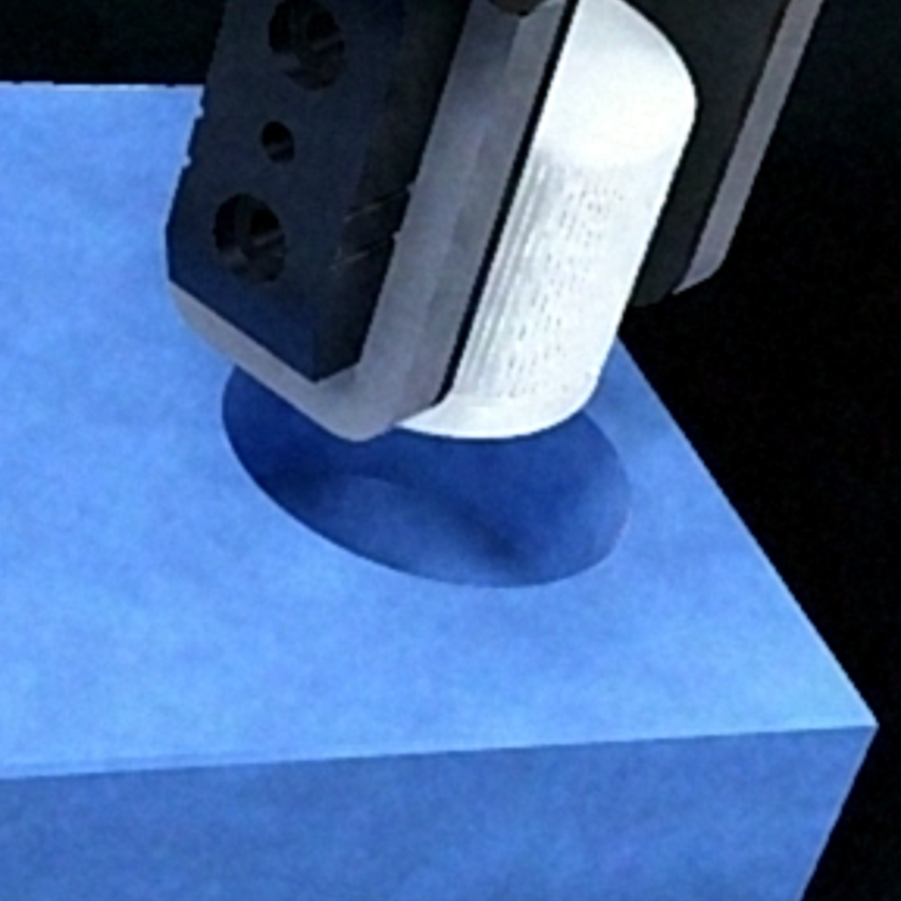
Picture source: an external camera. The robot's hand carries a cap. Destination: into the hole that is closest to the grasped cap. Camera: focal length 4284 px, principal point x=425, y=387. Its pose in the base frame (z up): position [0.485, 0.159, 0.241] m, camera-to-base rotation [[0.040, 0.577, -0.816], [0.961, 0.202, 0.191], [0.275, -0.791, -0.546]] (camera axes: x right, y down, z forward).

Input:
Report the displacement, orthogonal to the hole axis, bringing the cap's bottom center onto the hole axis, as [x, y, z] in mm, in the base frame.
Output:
[4.8, 3.3, 0.0]

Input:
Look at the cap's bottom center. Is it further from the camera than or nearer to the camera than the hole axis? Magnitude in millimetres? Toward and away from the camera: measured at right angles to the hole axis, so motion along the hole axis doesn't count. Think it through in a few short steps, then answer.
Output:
Bottom at x=413, y=319, hole at x=428, y=450
Gap along the axis ≈ 8.1 mm
Pushed straight in, it lands at x=384, y=404
Its miss has a component of 28.5 px further from the camera
Scale that way ≈ 7.31 px/mm
Offset = 28.5 / 7.31 = 3.9 mm
=> Further, 3.9 mm

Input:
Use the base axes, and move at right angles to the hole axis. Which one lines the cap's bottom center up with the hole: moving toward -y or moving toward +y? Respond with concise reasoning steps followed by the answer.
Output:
Move to the right ≈ 4.3 mm, along [0.23, 0.97, 0.00]
Move further from the camera ≈ -3.9 mm, along [-0.97, 0.23, 0.00]
y: 4.3 × 0.97 + -3.9 × 0.23 = 3.3 mm
=> +y

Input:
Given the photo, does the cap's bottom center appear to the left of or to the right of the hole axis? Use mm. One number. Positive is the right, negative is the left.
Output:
-4.3

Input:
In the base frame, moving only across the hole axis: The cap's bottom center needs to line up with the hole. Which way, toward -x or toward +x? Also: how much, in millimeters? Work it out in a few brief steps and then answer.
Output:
Move to the right ≈ 4.3 mm, along [0.23, 0.97, 0.00]
Move further from the camera ≈ -3.9 mm, along [-0.97, 0.23, 0.00]
x: 4.3 × 0.23 + -3.9 × -0.97 = 4.8 mm
=> +x, 4.8 mm

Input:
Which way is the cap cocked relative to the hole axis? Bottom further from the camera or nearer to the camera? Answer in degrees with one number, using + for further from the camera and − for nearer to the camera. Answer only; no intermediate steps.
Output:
0
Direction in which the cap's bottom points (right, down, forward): [-0.27, 0.79, 0.55]
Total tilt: 0°
